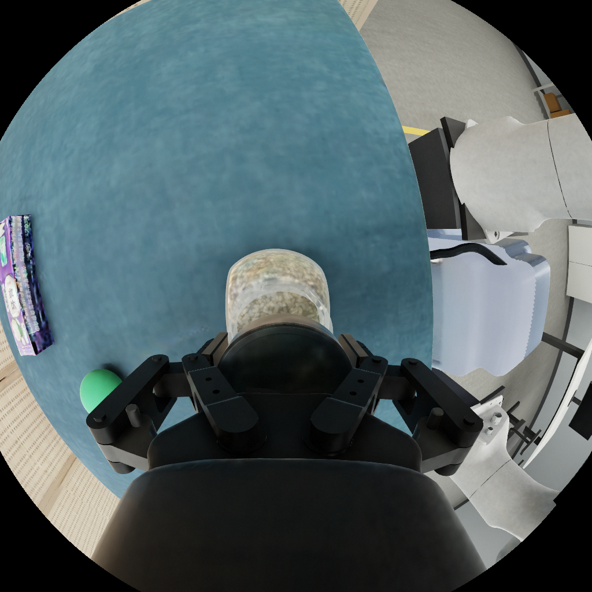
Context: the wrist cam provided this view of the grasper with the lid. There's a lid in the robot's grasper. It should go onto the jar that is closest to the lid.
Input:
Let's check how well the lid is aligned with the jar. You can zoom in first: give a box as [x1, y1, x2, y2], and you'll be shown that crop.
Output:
[200, 220, 420, 440]
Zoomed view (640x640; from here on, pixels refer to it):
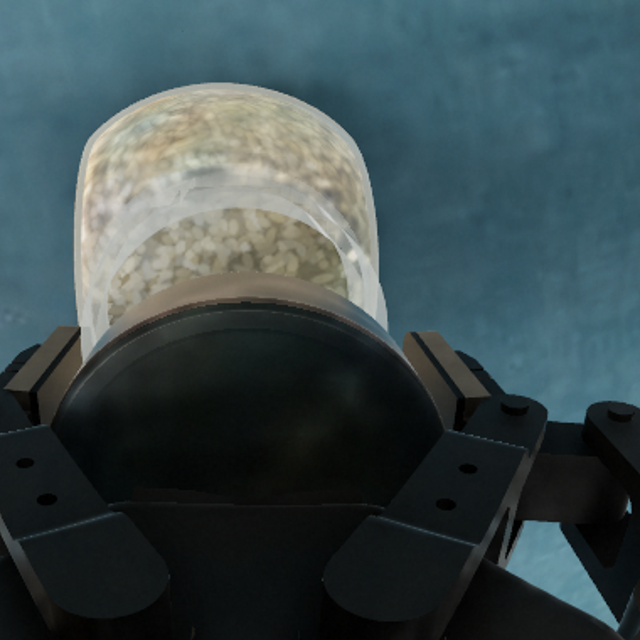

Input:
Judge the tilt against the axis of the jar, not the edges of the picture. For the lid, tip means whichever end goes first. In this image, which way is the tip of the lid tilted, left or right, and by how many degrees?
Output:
Right, 4 degrees

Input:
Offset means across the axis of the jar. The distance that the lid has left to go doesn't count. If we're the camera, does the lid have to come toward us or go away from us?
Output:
toward us

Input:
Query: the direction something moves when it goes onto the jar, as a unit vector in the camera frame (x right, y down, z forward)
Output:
[-0.14, -0.23, 0.96]

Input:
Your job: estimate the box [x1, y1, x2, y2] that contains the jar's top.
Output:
[80, 191, 388, 474]

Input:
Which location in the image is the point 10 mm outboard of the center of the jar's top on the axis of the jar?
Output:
(241, 367)

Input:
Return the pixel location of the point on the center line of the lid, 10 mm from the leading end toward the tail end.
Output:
(247, 472)

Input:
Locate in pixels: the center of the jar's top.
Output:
(237, 345)

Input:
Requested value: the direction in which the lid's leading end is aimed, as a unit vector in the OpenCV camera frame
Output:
[-0.05, -0.12, 0.99]

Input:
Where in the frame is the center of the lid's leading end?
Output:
(246, 446)

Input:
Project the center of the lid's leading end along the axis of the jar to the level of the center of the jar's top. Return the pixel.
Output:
(239, 407)

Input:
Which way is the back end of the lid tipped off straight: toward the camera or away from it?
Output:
The back end is tipped toward the camera.

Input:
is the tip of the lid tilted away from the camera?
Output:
yes
